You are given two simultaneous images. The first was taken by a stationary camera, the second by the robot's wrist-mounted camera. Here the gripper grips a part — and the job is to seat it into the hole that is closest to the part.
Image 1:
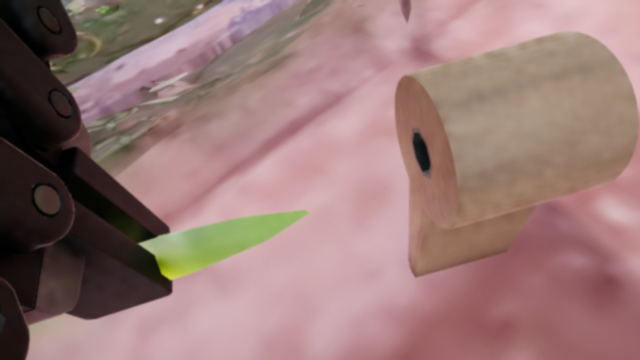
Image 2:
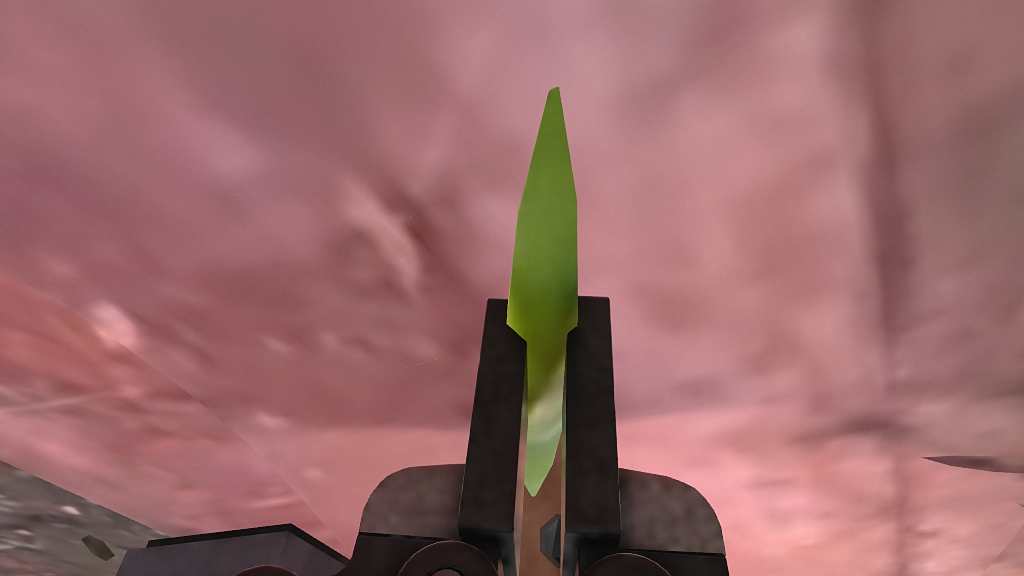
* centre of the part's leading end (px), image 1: [308, 211]
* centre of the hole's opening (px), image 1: [421, 153]
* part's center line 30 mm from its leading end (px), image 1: [194, 247]
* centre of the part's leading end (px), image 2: [533, 494]
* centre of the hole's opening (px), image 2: [566, 540]
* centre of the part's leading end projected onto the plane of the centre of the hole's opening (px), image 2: [527, 550]
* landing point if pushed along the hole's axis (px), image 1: [437, 175]
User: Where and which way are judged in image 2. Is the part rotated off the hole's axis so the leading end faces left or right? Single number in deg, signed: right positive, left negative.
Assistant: 1
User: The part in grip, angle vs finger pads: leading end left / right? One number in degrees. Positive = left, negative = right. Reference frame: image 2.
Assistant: 1
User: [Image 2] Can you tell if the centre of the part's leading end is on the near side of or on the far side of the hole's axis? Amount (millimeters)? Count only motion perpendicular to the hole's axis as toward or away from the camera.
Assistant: near side, 4.4 mm
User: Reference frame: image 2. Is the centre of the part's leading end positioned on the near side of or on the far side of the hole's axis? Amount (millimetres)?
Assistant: near side, 4.4 mm
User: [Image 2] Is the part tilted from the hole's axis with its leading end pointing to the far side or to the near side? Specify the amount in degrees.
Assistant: near side, 2 degrees
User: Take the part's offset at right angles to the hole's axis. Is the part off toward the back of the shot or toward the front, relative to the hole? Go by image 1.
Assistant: Toward the front
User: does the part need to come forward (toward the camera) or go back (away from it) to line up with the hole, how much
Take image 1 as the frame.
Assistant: back, 8.0 mm
